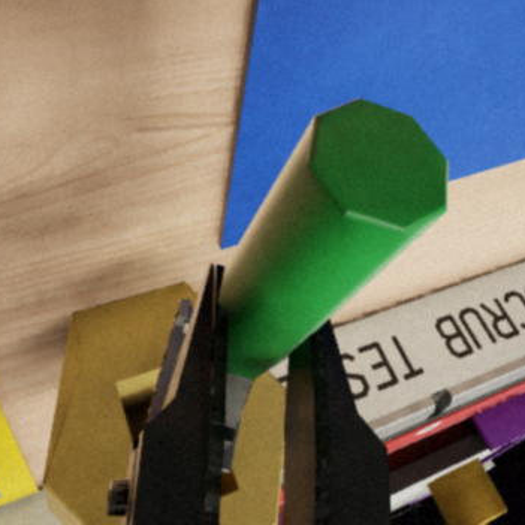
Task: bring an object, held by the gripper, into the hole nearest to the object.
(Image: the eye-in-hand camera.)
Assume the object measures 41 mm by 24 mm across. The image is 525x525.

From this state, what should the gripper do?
Tilt the object's back end 6.6° to the left and 4.7° further from the camera, pivoting on its leading end. Roll it 32.6° anticlockwise, as seen from its back end. Move the object 3 mm to the left and 6 mm nearer to the camera. Then guide it straight in.

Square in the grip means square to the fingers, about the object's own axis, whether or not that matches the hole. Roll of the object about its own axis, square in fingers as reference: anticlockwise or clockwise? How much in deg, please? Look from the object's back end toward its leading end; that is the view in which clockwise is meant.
clockwise, 9.9°

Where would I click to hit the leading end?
[201, 382]

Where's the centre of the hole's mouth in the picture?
[175, 434]

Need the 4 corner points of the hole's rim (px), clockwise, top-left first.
[115, 382], [192, 357], [239, 489], [156, 524]

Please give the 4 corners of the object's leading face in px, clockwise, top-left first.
[179, 301], [257, 324], [227, 474], [137, 450]

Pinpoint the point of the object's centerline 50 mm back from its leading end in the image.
[251, 323]

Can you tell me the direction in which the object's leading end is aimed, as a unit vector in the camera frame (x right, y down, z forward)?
[-0.29, 0.52, 0.80]

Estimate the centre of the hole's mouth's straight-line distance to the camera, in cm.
21.4 cm

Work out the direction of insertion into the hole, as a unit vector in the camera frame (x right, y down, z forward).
[-0.20, 0.62, 0.76]

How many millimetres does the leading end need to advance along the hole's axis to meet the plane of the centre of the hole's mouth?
29 mm

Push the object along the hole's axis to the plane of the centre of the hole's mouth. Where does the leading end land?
[190, 417]

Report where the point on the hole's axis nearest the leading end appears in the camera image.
[185, 401]
